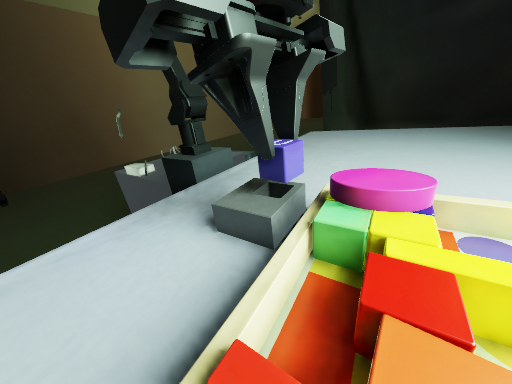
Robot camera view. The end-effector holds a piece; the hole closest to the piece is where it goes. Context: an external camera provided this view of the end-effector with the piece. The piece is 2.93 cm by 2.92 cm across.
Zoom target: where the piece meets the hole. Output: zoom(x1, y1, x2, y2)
zoom(250, 110, 360, 220)
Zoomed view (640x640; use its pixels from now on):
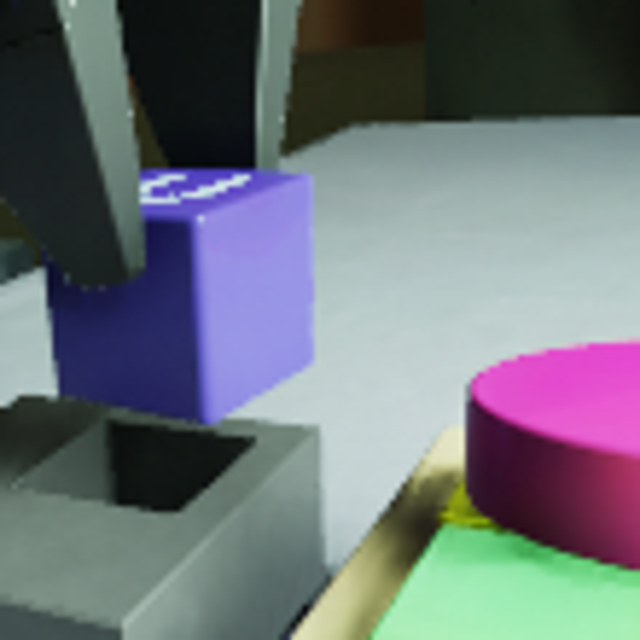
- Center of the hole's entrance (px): (135, 462)
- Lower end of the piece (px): (185, 381)
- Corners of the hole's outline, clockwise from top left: (6, 486), (102, 419), (260, 438), (177, 515)
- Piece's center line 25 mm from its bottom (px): (175, 219)
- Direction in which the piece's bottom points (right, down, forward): [0.11, 0.91, 0.40]
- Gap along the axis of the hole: 13.2 mm
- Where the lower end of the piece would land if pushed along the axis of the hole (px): (190, 460)
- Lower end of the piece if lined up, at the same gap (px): (129, 384)

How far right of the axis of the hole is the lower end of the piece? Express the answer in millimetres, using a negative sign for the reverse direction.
8.6

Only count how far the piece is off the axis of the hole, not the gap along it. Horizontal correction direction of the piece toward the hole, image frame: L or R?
L

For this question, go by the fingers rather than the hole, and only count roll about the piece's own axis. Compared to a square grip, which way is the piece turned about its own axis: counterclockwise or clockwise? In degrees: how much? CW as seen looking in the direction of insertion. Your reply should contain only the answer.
Clockwise, 1 degree

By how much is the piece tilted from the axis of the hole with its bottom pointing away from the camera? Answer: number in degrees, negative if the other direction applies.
0

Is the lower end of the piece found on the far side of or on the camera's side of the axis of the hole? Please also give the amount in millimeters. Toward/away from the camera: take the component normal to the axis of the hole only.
Can't tell exactly from this view: somewhere between 9.0 mm to the camera's side and 1.0 mm to the far side. A closer look or another angle would help.

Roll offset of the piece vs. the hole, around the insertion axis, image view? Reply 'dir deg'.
cw 9

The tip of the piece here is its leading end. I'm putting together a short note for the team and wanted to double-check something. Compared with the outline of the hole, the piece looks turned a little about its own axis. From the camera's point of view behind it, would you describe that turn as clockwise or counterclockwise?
Clockwise
